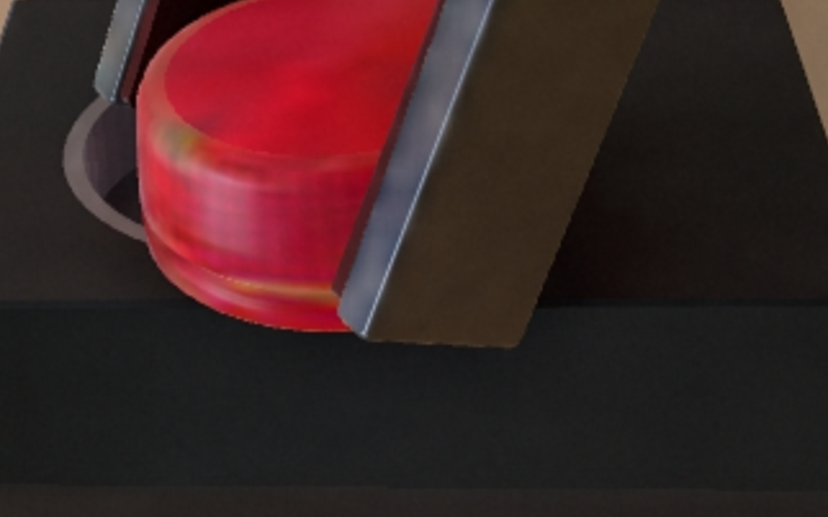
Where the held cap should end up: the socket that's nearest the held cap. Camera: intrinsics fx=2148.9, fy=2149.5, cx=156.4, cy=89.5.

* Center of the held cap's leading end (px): (347, 211)
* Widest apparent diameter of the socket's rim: 394 px
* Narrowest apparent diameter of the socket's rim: 199 px
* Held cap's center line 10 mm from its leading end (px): (339, 127)
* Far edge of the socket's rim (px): (276, 49)
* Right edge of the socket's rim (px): (476, 133)
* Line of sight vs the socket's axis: 60°
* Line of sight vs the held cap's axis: 57°
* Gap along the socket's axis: 1.0 mm
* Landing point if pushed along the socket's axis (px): (347, 220)
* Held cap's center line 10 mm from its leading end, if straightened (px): (344, 126)
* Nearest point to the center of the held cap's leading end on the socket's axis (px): (278, 133)

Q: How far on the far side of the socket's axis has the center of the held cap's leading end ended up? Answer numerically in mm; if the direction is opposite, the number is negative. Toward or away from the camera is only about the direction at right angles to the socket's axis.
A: -16.5

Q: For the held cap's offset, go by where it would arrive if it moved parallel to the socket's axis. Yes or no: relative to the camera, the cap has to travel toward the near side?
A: No

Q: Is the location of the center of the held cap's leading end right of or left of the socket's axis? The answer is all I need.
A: Right

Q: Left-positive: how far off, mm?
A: -6.9 mm

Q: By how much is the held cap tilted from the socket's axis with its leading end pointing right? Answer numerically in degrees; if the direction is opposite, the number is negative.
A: 3

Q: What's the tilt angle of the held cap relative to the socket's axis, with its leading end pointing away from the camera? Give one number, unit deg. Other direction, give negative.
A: 1
